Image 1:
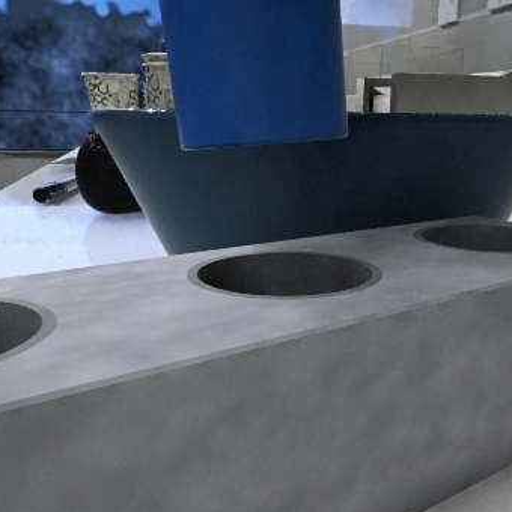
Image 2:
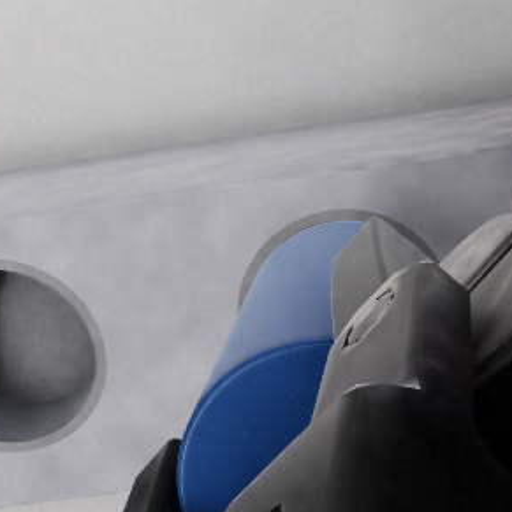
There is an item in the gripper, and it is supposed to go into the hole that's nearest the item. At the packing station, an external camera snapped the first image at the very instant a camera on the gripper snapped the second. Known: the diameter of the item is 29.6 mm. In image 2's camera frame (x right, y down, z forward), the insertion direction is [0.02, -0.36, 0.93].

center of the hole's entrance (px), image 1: (285, 271)
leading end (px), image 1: (265, 143)
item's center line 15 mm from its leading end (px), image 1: (255, 50)
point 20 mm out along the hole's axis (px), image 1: (284, 156)
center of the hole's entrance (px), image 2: (344, 312)
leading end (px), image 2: (347, 319)
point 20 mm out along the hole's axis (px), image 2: (347, 357)
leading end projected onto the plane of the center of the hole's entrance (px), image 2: (343, 273)
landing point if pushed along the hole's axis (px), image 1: (268, 263)
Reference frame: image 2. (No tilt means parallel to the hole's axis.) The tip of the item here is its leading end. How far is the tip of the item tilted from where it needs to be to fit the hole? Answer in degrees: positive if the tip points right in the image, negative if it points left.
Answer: +3°
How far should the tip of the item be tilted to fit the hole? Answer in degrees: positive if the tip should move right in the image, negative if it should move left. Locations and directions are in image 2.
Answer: -3°
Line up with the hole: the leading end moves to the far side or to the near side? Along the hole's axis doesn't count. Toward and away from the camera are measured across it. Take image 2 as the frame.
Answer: far side
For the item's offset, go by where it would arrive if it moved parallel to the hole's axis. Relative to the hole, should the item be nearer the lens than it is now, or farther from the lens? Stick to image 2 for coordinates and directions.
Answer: Farther
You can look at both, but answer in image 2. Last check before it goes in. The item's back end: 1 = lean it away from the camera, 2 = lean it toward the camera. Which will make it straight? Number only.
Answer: 1
